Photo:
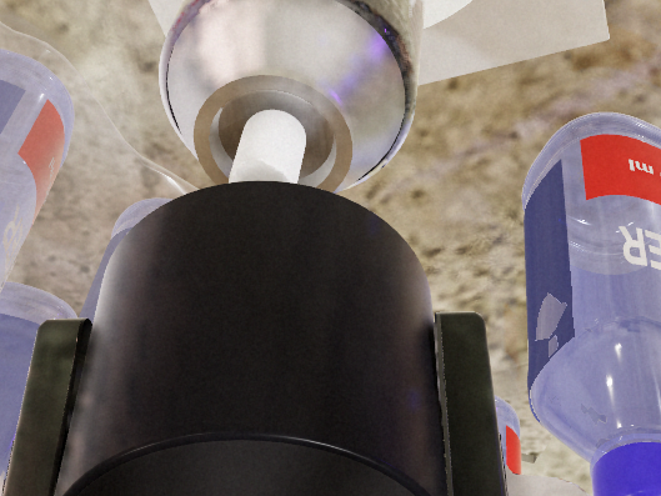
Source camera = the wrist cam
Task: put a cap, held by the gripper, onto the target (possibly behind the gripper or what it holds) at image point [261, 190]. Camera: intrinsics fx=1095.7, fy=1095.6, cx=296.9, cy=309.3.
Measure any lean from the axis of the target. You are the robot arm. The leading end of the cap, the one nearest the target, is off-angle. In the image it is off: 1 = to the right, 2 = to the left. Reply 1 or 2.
2
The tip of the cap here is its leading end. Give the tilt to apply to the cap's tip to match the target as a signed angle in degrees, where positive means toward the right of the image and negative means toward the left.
+6°
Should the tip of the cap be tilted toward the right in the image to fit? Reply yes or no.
yes
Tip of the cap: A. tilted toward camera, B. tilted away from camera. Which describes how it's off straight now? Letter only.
B
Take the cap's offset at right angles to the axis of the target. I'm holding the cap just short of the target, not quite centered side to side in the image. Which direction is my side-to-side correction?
Leftward.
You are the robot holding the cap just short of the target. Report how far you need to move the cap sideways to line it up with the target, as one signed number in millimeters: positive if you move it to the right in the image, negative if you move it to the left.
-5.5 mm
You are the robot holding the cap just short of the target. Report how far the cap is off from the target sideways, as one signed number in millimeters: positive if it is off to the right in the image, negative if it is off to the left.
+5.5 mm
